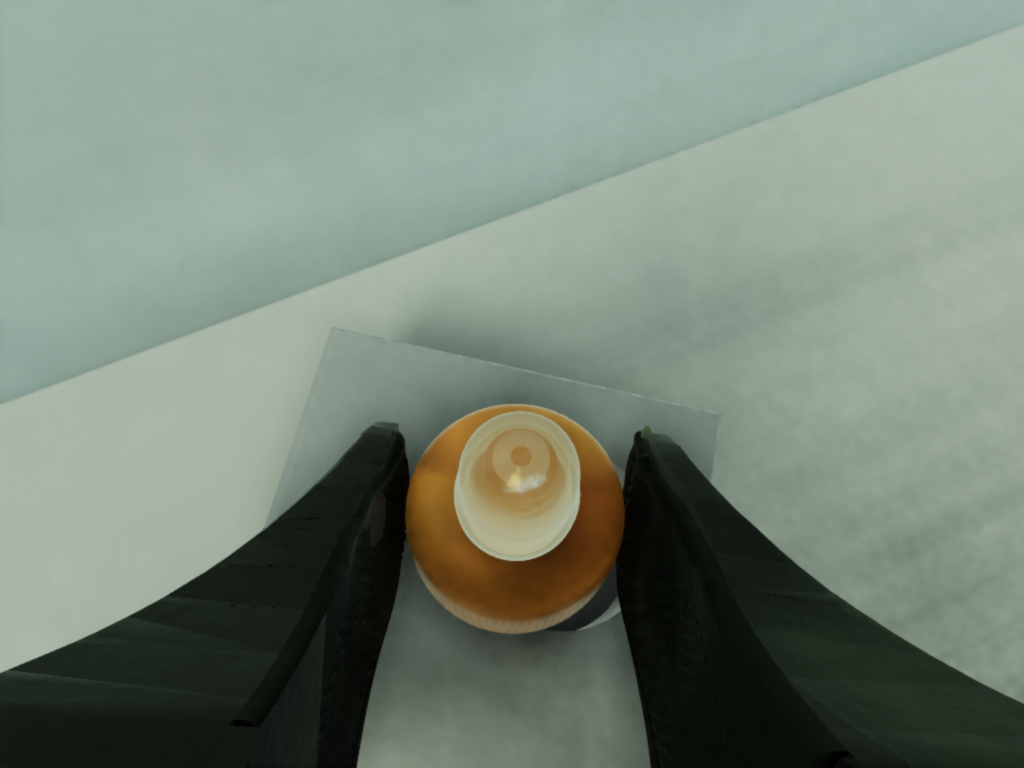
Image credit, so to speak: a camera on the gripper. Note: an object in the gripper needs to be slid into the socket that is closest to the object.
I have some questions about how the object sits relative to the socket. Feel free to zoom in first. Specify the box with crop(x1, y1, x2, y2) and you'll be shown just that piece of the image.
crop(240, 228, 780, 768)
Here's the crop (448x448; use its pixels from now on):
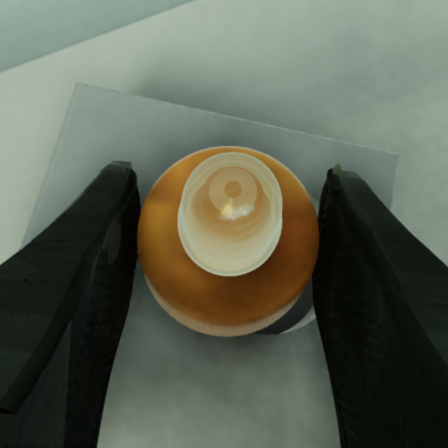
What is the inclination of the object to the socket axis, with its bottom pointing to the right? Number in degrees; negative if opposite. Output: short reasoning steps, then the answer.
Bottom at [226, 246]
30 mm back along its center line: [228, 210]
If it were straight, that would be at [231, 215]
The difference has a component of 2.6 px to the left
At about 6.84 px/mm, that's 2.6 / 6.84 = 0.4 mm
Its top leans asin(0.4 / 30) = 1° that way, so its bottom points to the right
Answer: 1
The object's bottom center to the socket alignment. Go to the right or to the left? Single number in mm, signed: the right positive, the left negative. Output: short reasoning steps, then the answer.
Bottom at [226, 246], socket at [266, 254]
Gap along the axis ≈ 17.7 mm
Pushed straight in, it lands at [225, 259]
Its miss has a component of 41.6 px to the left
Scale that way ≈ 4.58 px/mm
Offset = 41.6 / 4.58 = 9.1 mm
Answer: 9.1
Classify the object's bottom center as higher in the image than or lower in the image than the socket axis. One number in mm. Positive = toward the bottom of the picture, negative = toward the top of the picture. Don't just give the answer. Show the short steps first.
Bottom at [226, 246], socket at [266, 254]
Gap along the axis ≈ 17.7 mm
Pushed straight in, it lands at [225, 259]
Its miss has a component of 5.3 px toward the bottom of the picture
Scale that way ≈ 4.63 px/mm
Offset = 5.3 / 4.63 = 1.1 mm
Answer: 1.1
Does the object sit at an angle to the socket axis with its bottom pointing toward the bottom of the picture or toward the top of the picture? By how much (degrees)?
down, 1 degree
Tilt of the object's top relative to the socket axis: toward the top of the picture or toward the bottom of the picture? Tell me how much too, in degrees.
up, 1 degree
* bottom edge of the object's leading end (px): [226, 336]
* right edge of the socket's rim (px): [342, 254]
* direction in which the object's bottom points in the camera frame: [-0.01, 0.35, 0.94]
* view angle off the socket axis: 9 degrees
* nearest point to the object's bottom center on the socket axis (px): [274, 241]
